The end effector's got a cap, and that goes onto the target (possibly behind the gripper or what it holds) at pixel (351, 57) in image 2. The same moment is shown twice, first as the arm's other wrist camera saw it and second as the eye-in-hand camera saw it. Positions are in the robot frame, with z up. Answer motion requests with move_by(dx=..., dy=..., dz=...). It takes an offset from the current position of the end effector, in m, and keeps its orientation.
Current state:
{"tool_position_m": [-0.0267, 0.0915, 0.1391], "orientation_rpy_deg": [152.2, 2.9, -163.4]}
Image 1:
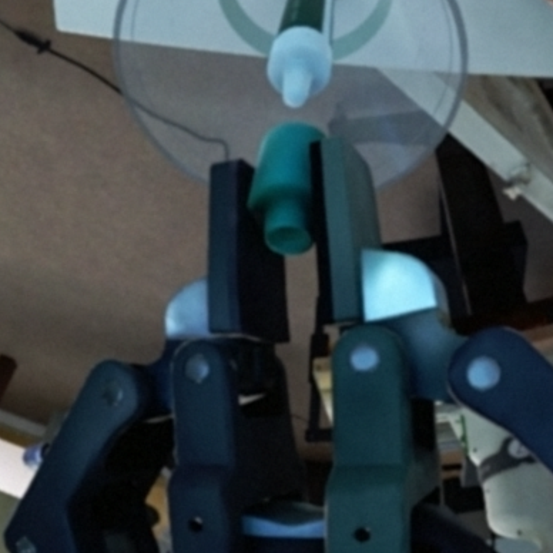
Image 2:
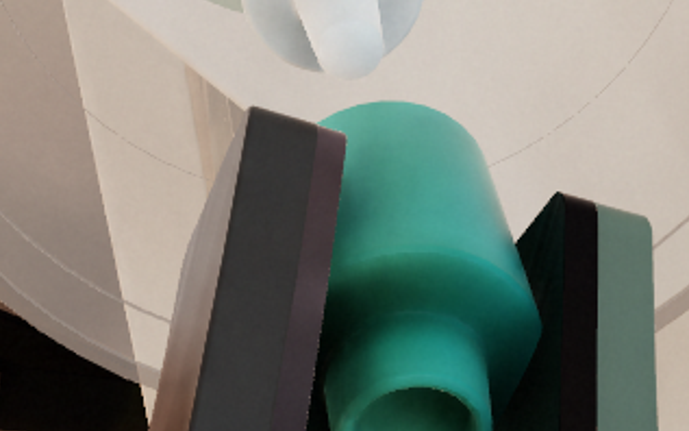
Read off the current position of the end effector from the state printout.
[-0.0267, 0.0915, 0.1391]
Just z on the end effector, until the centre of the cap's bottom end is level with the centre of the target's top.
move_by(dx=0.0000, dy=0.0000, dz=-0.0179)
